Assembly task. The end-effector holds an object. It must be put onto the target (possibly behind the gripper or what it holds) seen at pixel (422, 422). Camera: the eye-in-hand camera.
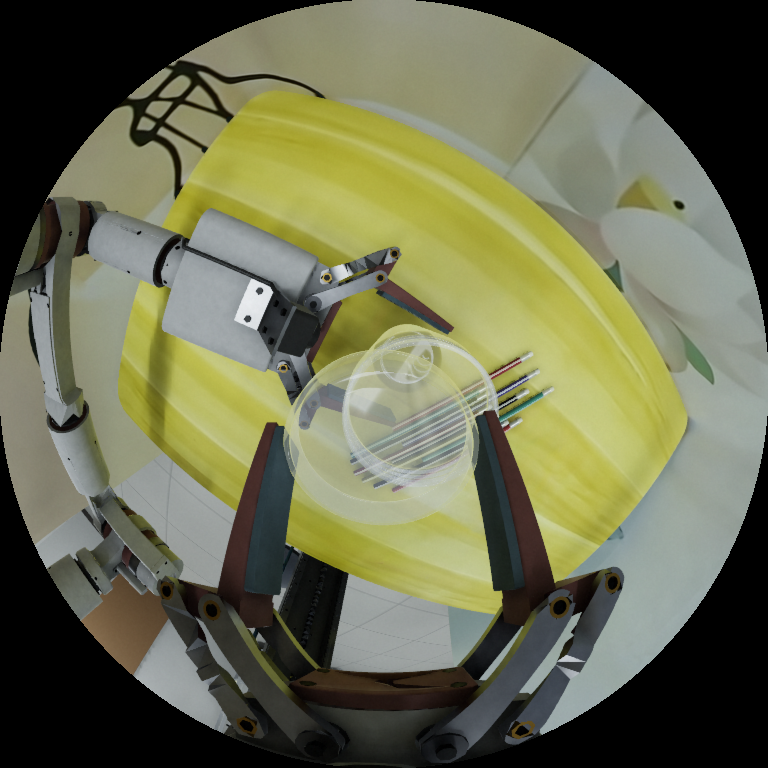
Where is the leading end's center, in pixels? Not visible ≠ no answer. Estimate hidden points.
(381, 439)

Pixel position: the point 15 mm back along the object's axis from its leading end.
(380, 461)

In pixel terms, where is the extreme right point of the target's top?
(499, 417)

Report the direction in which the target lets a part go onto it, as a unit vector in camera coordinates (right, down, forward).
[0.05, -0.24, 0.97]

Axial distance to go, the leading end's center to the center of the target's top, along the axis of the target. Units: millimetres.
5.2 mm

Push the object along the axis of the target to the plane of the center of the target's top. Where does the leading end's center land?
(382, 433)

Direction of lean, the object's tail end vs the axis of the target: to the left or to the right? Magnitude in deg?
right, 1°

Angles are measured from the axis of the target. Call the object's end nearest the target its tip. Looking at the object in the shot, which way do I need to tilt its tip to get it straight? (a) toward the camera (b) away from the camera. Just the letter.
b

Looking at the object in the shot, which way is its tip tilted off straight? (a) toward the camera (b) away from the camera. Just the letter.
a

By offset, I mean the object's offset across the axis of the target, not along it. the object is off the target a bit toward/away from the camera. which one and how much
away, 4.6 mm
